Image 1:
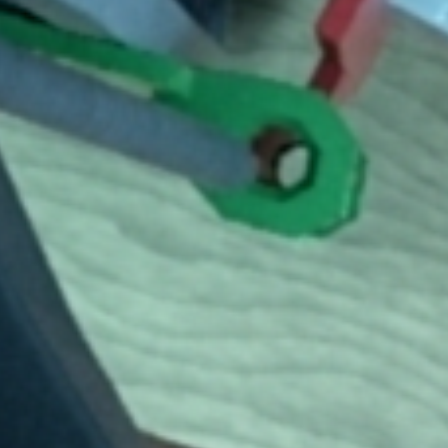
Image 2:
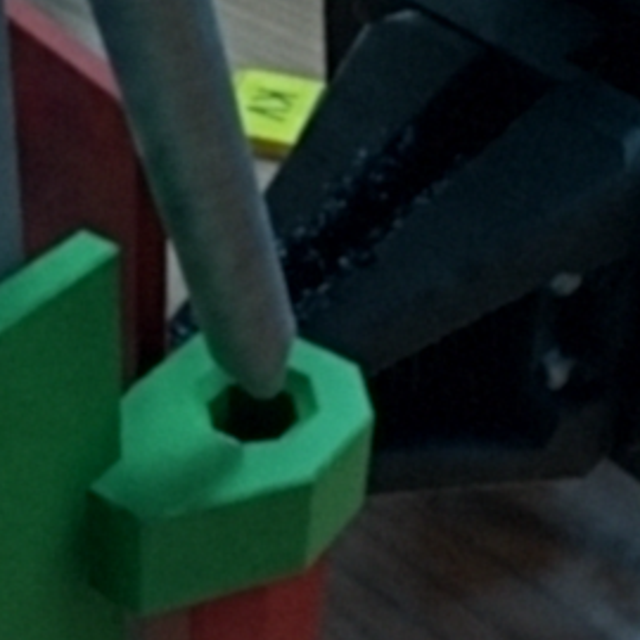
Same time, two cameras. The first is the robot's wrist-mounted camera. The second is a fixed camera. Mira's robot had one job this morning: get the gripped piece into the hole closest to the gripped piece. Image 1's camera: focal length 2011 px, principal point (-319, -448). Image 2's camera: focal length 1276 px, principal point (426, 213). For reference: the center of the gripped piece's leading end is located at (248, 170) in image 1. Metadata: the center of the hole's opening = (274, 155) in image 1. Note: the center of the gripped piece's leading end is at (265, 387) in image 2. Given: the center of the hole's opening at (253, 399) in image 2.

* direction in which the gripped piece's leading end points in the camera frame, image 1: [0.58, 0.37, 0.72]
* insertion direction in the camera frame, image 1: [0.32, 0.31, 0.90]
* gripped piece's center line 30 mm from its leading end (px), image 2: (172, 72)
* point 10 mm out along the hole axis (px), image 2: (260, 292)
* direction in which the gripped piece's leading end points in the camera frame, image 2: [0.07, 0.66, 0.75]
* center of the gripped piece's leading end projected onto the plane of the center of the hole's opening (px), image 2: (262, 428)
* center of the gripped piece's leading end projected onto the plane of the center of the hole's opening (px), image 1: (250, 171)
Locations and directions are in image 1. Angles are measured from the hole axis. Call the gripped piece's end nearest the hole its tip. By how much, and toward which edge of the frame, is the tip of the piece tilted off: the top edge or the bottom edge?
7° toward the bottom edge
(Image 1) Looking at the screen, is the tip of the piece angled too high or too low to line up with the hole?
Too low
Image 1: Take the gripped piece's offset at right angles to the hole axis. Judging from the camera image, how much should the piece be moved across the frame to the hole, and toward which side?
2.6 mm toward the right
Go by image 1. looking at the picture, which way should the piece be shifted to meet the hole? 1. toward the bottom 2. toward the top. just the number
2
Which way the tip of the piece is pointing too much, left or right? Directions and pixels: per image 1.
It points too much to the right.
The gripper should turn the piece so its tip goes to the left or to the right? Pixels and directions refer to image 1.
So the tip goes to the left.
